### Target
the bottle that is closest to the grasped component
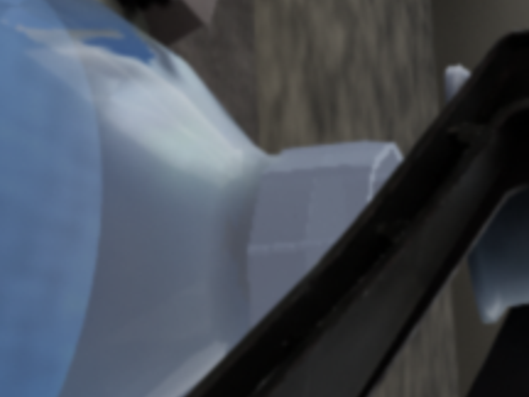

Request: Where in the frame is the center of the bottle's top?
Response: (397, 240)

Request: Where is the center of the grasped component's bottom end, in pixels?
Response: (466, 191)

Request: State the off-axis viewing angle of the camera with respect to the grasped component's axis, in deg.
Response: 85.4

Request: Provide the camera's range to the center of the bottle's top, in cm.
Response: 14.0 cm

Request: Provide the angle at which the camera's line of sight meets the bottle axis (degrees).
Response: 74.8

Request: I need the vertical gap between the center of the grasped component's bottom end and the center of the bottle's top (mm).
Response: 12

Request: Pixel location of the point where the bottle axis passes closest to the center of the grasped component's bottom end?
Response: (479, 232)

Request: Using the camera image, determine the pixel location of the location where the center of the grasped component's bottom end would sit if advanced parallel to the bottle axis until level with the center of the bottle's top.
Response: (380, 200)

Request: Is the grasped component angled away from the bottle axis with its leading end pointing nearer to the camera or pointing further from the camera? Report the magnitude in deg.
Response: 6.2° nearer

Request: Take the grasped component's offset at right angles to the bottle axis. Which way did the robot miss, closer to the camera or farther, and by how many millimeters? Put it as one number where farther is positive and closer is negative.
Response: -8 mm

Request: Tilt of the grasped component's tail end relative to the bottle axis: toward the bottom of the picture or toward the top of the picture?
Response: up

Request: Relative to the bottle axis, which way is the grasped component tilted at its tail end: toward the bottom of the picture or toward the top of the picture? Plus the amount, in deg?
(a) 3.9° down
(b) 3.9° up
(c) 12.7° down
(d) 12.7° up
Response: b
